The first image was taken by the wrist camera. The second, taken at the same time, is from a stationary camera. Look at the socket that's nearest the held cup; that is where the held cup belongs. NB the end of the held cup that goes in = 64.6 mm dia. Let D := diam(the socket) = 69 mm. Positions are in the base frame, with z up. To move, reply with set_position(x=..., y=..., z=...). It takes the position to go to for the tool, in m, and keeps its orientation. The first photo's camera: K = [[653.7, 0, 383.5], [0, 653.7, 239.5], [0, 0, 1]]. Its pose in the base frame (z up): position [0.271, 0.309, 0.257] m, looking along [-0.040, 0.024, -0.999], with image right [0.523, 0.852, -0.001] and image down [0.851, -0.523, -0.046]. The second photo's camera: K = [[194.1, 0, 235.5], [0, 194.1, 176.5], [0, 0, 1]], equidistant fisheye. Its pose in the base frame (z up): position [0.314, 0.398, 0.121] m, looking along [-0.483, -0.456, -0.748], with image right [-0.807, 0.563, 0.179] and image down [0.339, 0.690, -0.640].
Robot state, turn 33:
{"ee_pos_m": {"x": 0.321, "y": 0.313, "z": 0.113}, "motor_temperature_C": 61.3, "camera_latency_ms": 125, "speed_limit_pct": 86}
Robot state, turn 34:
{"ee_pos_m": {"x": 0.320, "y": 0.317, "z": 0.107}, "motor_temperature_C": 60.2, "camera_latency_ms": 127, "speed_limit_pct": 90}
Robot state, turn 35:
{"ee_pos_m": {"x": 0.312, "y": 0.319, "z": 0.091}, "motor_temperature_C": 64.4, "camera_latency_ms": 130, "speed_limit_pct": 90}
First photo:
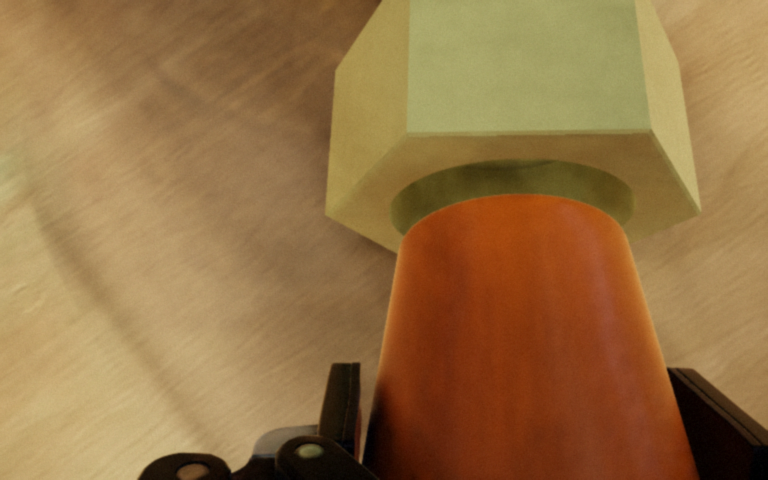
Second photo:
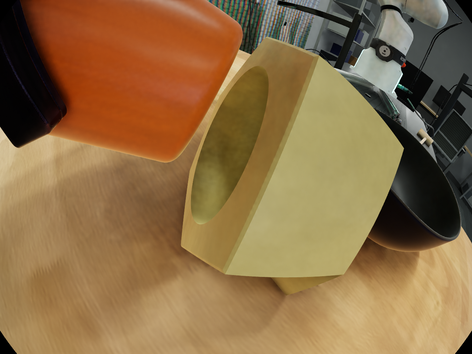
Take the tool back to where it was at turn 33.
set_position(x=0.321, y=0.313, z=0.113)
